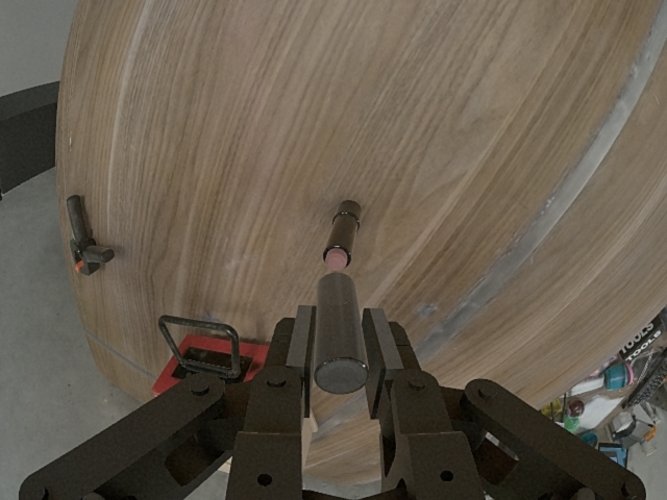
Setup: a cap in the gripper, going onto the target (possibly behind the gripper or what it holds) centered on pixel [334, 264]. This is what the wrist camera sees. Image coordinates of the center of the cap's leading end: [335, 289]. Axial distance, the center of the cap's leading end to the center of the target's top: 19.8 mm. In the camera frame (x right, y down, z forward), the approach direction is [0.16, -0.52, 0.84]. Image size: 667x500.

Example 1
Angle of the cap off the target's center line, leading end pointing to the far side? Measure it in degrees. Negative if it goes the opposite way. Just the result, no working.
11.0
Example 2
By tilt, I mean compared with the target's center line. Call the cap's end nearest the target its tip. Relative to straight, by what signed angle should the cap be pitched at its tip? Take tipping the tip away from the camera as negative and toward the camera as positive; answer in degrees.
+11.0°
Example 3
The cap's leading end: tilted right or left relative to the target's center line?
left
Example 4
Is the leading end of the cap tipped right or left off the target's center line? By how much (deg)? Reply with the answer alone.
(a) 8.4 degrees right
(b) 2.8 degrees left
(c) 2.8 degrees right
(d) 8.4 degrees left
d
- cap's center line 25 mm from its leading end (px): [337, 320]
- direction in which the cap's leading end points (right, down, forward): [-0.03, -0.39, 0.92]
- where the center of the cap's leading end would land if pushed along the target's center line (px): [341, 265]
